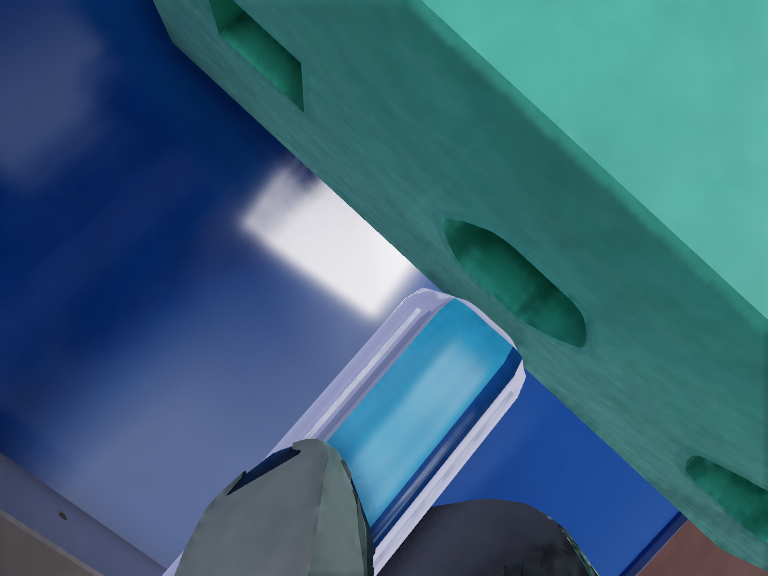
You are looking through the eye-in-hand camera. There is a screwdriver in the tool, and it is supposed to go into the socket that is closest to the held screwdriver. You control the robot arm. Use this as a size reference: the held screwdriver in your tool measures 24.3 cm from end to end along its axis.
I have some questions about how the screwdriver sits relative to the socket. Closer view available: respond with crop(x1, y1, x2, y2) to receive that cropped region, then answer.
crop(270, 170, 640, 540)
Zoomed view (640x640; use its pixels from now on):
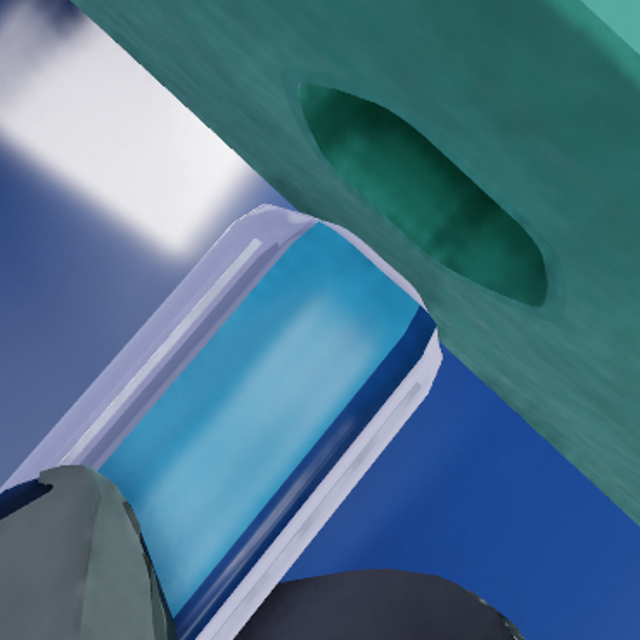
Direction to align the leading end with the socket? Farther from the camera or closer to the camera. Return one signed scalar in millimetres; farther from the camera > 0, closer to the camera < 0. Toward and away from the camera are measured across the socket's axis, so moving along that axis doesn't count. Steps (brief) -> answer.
Leading end at (363, 266), socket at (418, 196)
Gap along the axis ≈ 7.2 mm
Pushed straight in, it lands at (414, 209)
Its miss has a component of 12.4 px farther from the camera
Scale that way ≈ 2.93 px/mm
Offset = 12.4 / 2.93 = 4.2 mm
Answer: -4.2
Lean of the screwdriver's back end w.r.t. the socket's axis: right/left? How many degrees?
Right, 2°
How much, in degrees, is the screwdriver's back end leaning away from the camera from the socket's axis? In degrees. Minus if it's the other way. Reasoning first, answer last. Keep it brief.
Leading end at (363, 266)
30 mm back along its center line: (146, 528)
If it were straight, that would be at (138, 519)
The difference has a component of 2.3 px closer to the camera
At about 0.99 px/mm, that's 2.3 / 0.99 = 2.3 mm
Its back end leans asin(2.3 / 30) = 4° that way, so its leading end points farther from the camera
Answer: -4
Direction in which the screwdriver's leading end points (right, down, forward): [0.65, -0.73, 0.22]
